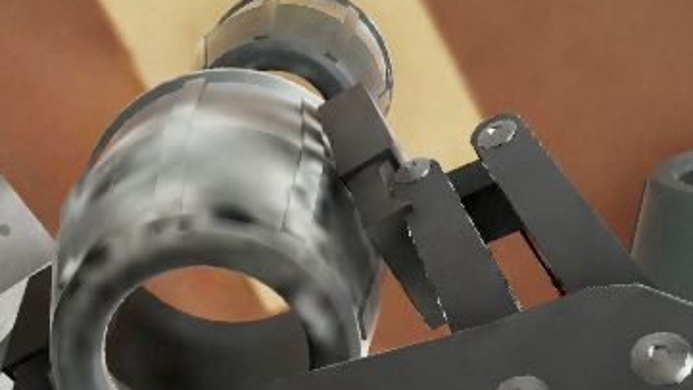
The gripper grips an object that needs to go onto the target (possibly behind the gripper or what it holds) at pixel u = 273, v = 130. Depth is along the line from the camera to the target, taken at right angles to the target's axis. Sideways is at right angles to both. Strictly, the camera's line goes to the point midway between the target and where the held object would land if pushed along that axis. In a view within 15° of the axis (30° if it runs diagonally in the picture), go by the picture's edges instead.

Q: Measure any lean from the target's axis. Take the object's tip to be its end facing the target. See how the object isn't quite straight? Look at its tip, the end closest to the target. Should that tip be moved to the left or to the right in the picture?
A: Right
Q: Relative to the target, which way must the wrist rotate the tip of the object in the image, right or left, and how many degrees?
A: Right, 6 degrees
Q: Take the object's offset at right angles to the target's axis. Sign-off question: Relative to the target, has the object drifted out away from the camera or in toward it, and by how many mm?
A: Out away from the camera, 5.6 mm
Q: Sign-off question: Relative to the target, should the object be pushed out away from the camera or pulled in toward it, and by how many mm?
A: In toward the camera, 5.6 mm
